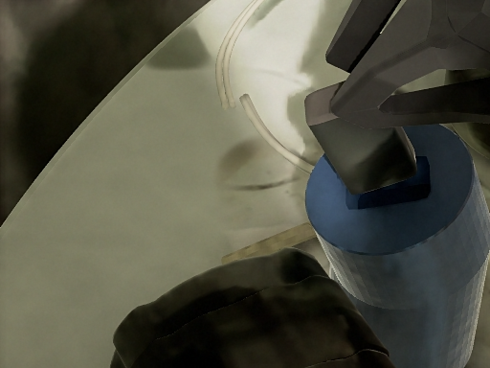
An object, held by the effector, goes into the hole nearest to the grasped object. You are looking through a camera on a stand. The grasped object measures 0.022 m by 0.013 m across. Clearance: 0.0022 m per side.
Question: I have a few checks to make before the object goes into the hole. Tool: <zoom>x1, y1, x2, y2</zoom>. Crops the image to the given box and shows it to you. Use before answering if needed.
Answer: <zoom>330, 110, 470, 250</zoom>
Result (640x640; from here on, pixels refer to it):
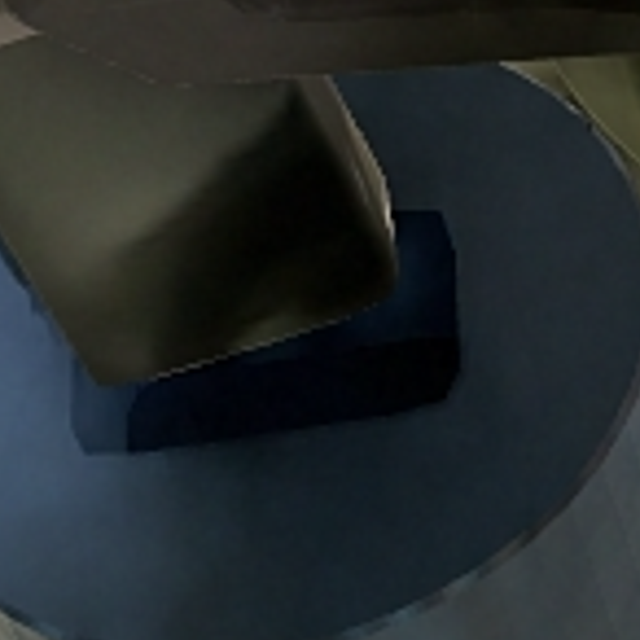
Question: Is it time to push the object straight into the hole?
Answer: Not yet. Tilt the object's tail end 5.7 degrees right, pivoting on its leading end. Twist it 5.9 degrees clockwise, as seen from its tail end. Then push it straight in.
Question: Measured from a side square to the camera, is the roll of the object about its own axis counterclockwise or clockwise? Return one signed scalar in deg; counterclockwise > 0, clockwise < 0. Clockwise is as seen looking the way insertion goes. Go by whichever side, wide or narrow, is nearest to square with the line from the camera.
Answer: -16.8
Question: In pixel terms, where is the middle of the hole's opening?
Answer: (263, 331)
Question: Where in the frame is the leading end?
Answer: (241, 286)
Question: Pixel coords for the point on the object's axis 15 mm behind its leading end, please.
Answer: (162, 149)
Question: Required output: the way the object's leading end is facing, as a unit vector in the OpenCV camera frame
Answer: [0.42, 0.59, 0.69]
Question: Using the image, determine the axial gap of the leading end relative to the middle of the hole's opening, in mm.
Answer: 4.9
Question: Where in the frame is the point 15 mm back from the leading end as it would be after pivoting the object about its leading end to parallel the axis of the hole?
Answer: (185, 145)
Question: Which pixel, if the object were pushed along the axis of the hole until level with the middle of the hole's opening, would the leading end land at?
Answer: (259, 330)
